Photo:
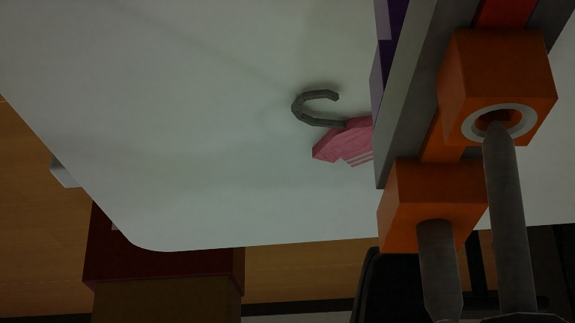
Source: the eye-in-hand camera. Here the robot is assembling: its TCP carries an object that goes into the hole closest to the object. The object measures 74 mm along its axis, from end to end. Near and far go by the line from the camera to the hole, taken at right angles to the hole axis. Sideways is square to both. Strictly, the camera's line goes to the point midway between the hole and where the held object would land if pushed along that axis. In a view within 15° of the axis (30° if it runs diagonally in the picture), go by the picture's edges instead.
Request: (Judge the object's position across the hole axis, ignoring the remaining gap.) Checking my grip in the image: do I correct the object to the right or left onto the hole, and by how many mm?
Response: Right, 1 mm
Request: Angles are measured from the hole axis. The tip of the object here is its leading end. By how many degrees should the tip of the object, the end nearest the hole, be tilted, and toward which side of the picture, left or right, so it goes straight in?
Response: 3.2° to the left
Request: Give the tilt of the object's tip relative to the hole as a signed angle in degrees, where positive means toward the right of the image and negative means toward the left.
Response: +3.2°
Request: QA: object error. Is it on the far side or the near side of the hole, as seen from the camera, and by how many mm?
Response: Near side, 5 mm
